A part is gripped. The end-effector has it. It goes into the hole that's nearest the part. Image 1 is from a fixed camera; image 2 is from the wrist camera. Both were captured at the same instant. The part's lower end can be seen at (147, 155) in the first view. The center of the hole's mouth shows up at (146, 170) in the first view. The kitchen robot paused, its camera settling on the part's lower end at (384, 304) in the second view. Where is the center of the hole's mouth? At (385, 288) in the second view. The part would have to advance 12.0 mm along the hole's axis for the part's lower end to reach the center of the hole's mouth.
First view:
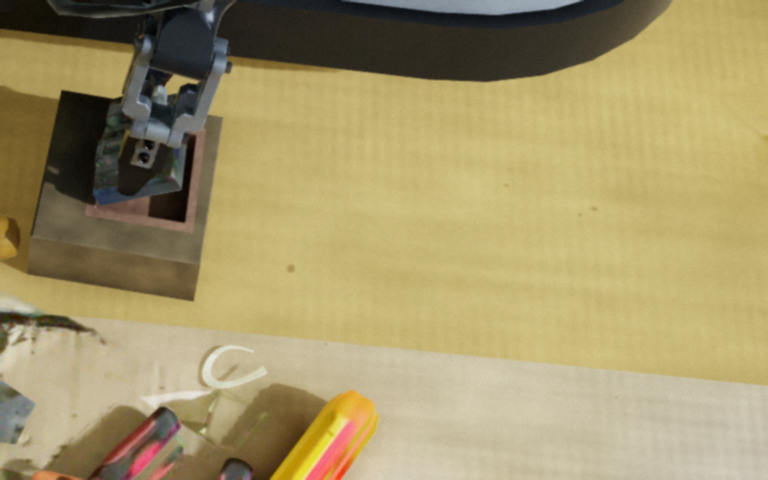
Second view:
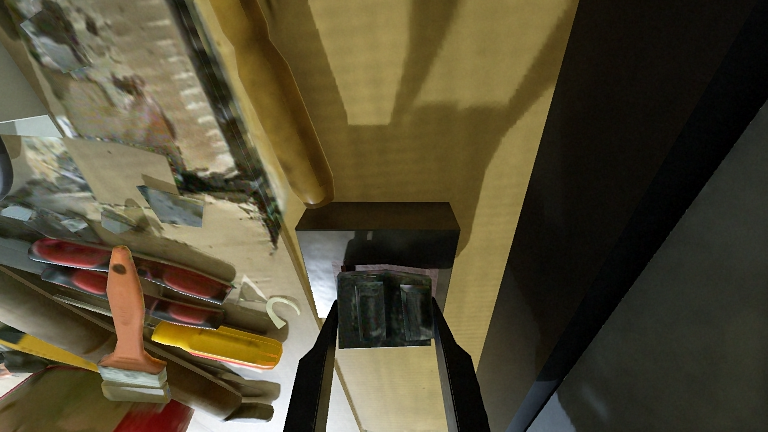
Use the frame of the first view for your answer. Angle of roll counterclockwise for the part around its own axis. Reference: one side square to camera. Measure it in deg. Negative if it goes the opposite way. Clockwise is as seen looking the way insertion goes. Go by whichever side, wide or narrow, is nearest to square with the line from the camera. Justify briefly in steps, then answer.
Across its leading end, its midline runs from (107, 163) to (189, 146)
Square to the camera, that would run from (110, 181) to (185, 129)
So it's rolled about 33° clockwise
=> -33
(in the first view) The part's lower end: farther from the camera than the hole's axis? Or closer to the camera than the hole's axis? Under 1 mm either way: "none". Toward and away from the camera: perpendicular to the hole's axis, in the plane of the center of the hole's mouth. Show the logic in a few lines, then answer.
The first view: leading end at (147, 155), hole at (146, 170)
The second view: leading end at (384, 304), hole at (385, 288)
Let g be the gap along the axis, d the offset away from the first view's camera, and s the offset to the right in the first view
s ≈ -0.3 mm
In the first view it looks 7.2 mm out along the axis: 0.62 g + 0.79 d = 7.2
In the second view it looks 9.0 mm out along the axis: 0.77 g - 0.03 d + 0.64 s = 9.0
Solving: g = 11.9 mm, d = -0.2 mm
=> none
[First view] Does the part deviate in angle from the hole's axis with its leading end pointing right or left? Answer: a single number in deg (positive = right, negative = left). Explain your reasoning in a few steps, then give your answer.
Leading end at (147, 155)
10 mm back along its center line: (138, 142)
If it were straight, that would be at (149, 142)
The difference has a component of 11.0 px left
At about 2.14 px/mm, that's 11.0 / 2.14 = 5.1 mm
Its rear end leans asin(5.1 / 10) = 31° that way, so its leading end points right
=> 31
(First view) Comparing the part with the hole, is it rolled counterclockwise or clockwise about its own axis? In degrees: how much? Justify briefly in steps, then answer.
Across its leading end, its midline runs from (107, 163) to (189, 146)
Matched to the hole, that would run from (107, 163) to (188, 147)
So it's rolled about 1° counterclockwise
=> counterclockwise, 1°
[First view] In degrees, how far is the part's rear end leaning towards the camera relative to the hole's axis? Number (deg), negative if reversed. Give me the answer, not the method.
-1
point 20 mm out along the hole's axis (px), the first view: (150, 144)
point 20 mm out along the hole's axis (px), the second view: (384, 316)
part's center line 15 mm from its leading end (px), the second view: (384, 315)
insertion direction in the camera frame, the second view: [0.02, -0.55, 0.84]
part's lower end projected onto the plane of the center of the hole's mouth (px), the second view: (385, 288)
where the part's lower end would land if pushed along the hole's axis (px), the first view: (145, 170)
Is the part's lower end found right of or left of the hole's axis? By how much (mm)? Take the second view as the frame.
left, 0.2 mm
